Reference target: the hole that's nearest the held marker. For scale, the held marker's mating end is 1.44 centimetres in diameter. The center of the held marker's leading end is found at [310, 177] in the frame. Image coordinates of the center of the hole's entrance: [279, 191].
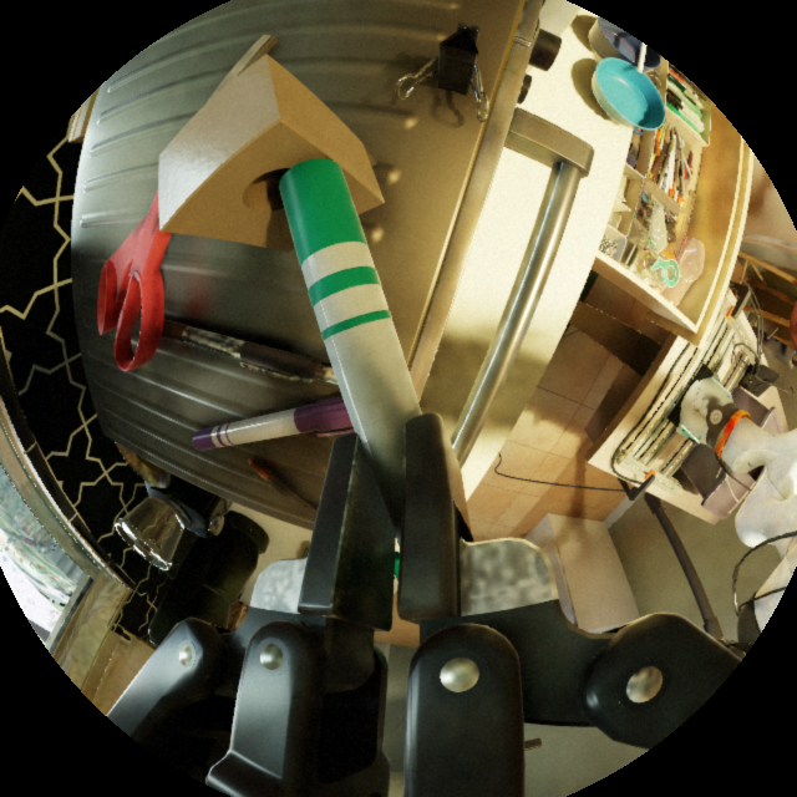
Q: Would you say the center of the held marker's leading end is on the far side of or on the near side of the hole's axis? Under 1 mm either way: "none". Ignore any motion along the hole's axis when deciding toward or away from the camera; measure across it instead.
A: near side
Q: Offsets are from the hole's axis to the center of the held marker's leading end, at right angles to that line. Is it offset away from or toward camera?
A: Toward
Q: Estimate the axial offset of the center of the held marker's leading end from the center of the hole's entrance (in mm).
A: 0.3
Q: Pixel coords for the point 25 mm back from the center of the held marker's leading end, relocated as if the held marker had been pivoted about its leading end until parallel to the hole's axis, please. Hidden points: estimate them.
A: [337, 272]
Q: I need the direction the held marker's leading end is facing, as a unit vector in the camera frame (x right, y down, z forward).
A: [-0.31, -0.94, -0.16]
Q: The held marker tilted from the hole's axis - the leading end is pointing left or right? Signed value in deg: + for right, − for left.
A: -1
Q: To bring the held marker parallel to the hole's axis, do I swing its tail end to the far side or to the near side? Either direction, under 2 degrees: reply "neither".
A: neither
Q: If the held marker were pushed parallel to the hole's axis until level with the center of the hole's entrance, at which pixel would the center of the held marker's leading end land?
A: [310, 177]
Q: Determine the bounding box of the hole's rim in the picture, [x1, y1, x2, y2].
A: [242, 167, 314, 211]
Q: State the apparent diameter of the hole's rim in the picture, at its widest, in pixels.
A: 75
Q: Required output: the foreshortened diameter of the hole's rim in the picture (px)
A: 39
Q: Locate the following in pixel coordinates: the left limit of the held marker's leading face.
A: [279, 187]
